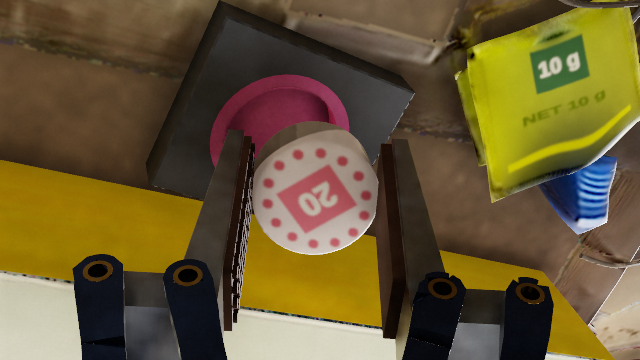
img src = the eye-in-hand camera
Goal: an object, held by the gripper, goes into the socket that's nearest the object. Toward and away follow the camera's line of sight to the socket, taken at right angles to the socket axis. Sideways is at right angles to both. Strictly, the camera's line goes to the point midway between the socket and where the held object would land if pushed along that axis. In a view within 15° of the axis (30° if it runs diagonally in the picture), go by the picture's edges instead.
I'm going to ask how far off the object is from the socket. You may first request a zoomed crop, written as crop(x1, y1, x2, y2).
crop(170, 50, 410, 290)
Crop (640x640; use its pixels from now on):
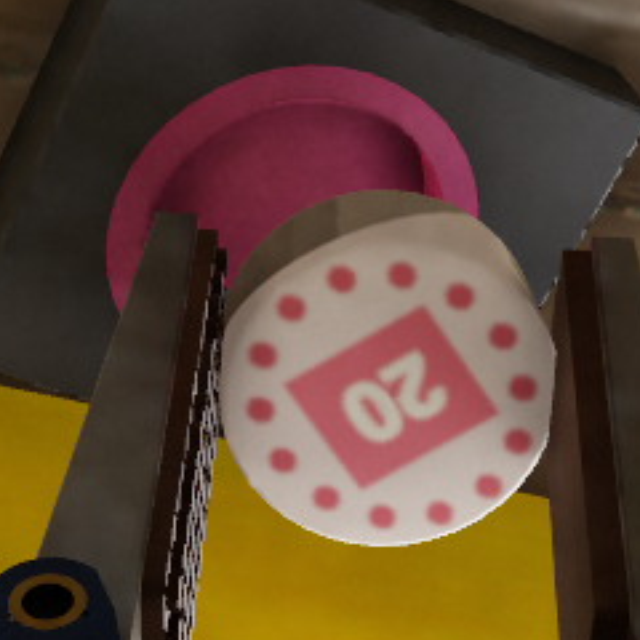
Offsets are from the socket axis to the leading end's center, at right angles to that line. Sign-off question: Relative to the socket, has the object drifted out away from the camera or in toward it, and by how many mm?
Out away from the camera, 4 mm
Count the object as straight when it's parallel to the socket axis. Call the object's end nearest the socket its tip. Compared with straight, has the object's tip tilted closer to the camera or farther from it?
Farther from the camera.
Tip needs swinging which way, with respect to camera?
Toward the camera.
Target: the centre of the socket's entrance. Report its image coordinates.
(296, 241)
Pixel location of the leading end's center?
(379, 340)
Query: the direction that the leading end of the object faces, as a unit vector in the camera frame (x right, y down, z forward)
[-0.09, -0.38, 0.92]
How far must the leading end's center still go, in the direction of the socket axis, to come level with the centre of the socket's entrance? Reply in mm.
20 mm
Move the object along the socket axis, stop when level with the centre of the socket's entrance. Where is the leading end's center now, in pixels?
(335, 252)
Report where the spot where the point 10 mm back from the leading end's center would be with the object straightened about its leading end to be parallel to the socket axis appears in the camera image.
(403, 389)
